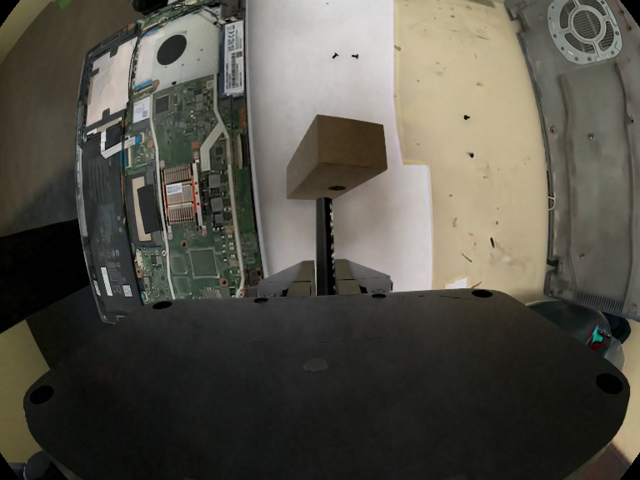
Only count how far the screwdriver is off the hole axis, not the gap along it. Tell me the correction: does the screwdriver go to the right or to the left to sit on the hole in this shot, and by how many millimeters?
To the right, 8 millimeters
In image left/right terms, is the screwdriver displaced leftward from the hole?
Yes
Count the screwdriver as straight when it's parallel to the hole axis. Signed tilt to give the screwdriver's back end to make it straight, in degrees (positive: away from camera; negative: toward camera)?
+4.9°
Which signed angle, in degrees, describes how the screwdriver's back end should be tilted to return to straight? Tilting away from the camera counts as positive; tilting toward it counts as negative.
+4.9°
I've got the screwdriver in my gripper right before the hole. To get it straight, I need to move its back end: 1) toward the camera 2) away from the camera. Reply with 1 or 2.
2
